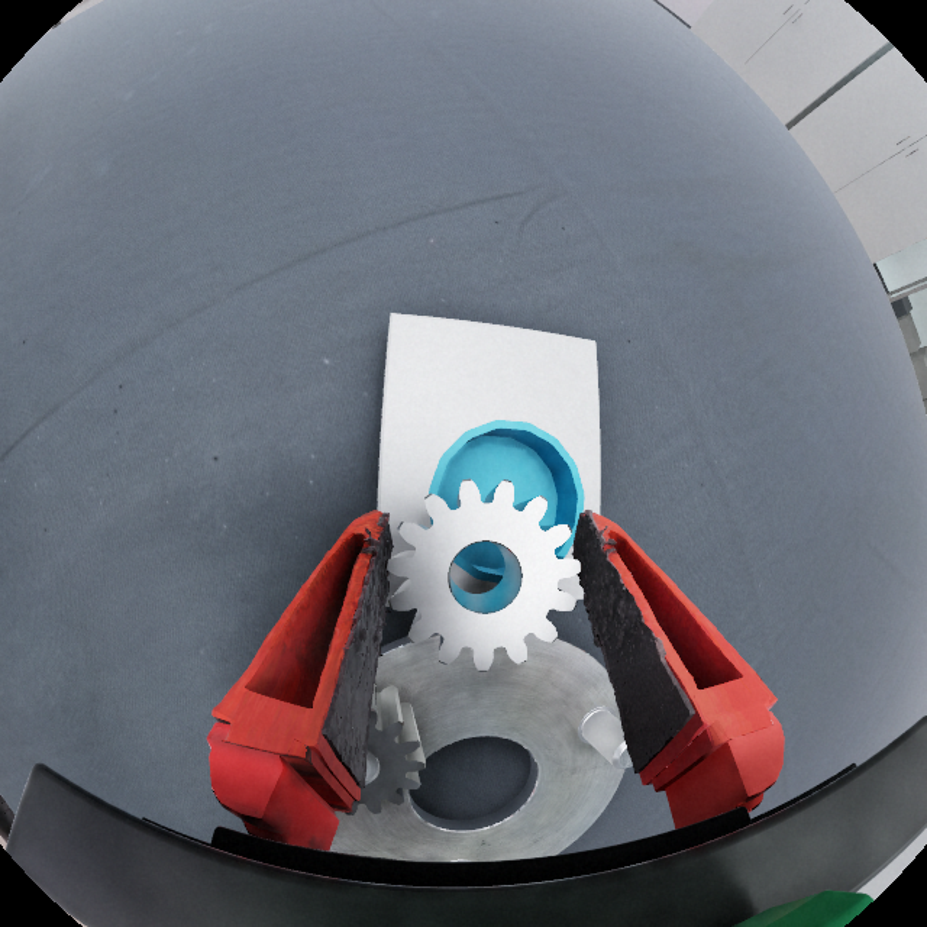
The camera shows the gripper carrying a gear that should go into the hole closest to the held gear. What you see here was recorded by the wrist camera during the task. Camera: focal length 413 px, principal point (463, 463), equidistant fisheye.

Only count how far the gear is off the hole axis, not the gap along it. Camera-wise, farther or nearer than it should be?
Nearer

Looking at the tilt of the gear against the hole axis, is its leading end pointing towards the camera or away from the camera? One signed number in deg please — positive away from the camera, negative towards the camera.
+10.8

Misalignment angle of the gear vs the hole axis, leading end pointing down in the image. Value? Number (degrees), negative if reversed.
+0.8

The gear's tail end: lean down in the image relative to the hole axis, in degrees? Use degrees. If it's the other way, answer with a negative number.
-0.8
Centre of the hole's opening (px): (511, 501)
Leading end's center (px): (477, 566)
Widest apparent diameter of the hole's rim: 147 px
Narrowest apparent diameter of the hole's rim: 139 px
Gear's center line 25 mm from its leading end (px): (485, 577)
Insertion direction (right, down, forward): [-0.22, 0.10, 0.97]
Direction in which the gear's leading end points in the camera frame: [-0.04, 0.15, 0.99]
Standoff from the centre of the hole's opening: 10.2 mm
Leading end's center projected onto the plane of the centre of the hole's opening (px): (468, 561)
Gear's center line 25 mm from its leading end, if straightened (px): (506, 583)
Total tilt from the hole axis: 10.9°
